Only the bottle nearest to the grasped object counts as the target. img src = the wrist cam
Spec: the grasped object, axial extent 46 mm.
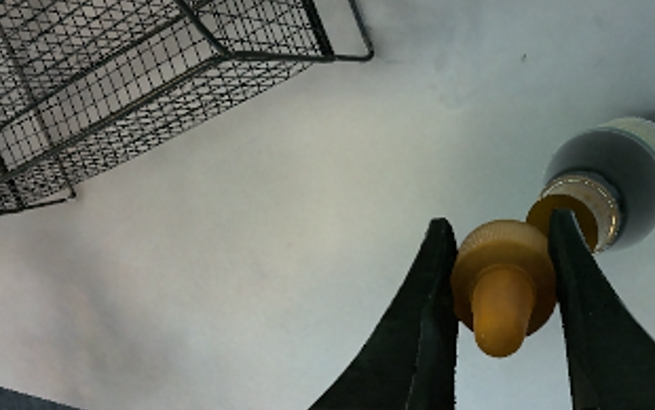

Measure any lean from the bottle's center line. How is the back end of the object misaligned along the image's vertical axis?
Tilted down
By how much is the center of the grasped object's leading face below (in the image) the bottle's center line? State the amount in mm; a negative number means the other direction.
6.9
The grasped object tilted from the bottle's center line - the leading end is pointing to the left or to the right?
Left
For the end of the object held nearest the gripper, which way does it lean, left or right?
right
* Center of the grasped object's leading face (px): (506, 267)
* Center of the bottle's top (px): (560, 231)
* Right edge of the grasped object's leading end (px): (557, 266)
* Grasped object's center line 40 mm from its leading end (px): (499, 330)
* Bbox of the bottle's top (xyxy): [524, 193, 598, 268]
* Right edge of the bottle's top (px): (599, 235)
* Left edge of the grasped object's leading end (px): (455, 267)
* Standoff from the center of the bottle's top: 20.1 mm
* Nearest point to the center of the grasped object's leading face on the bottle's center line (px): (542, 249)
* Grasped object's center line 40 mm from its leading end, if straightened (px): (444, 321)
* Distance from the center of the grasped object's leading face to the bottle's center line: 13.3 mm
